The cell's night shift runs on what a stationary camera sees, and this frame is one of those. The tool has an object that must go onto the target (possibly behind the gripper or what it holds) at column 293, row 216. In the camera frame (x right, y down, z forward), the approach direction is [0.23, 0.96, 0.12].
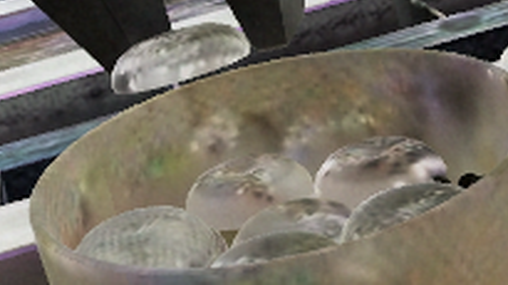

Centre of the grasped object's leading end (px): x=183, y=71
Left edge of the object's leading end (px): x=113, y=93
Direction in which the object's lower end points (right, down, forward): [0.29, 0.95, -0.07]
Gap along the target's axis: 17.9 mm
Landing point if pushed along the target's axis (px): x=220, y=224

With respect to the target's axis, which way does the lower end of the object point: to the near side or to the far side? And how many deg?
Near side, 11.0°

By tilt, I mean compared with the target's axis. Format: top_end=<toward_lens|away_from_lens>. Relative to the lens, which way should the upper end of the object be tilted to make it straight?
top_end=toward_lens

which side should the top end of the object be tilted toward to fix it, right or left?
right

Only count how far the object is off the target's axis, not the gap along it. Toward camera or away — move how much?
2.3 mm toward the camera.

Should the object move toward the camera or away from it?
toward
